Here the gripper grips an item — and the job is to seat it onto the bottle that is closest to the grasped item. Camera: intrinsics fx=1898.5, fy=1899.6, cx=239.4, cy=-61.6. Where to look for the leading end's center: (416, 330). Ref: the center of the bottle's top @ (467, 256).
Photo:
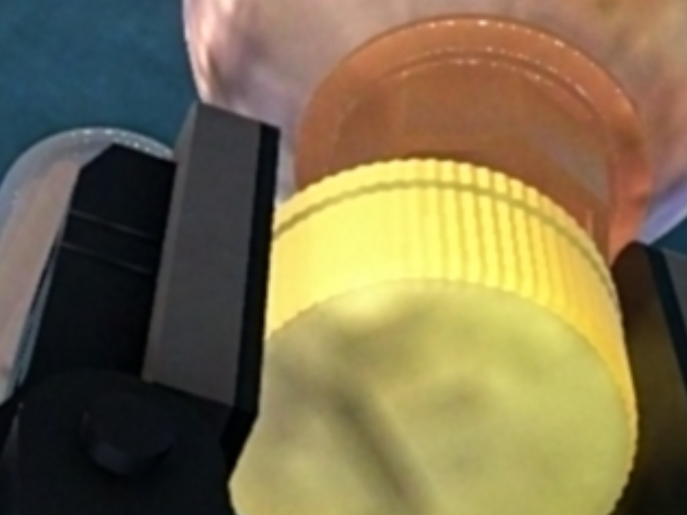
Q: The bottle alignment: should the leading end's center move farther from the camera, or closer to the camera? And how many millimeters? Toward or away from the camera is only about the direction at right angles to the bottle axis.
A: Farther, 4 mm
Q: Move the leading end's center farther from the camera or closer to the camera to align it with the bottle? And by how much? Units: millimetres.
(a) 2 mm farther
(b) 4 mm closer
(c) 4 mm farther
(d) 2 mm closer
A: c
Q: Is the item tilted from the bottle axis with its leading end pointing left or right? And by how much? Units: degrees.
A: Left, 5 degrees
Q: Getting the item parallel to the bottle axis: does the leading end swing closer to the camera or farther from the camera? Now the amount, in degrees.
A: Closer, 1 degree
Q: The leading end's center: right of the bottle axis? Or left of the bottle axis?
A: Left
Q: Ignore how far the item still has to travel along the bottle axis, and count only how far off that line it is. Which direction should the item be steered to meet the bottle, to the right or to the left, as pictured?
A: It should be steered to the right.
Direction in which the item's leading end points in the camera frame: [0.03, -0.41, 0.91]
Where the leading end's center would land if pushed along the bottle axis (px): (422, 217)
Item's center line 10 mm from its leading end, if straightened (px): (411, 417)
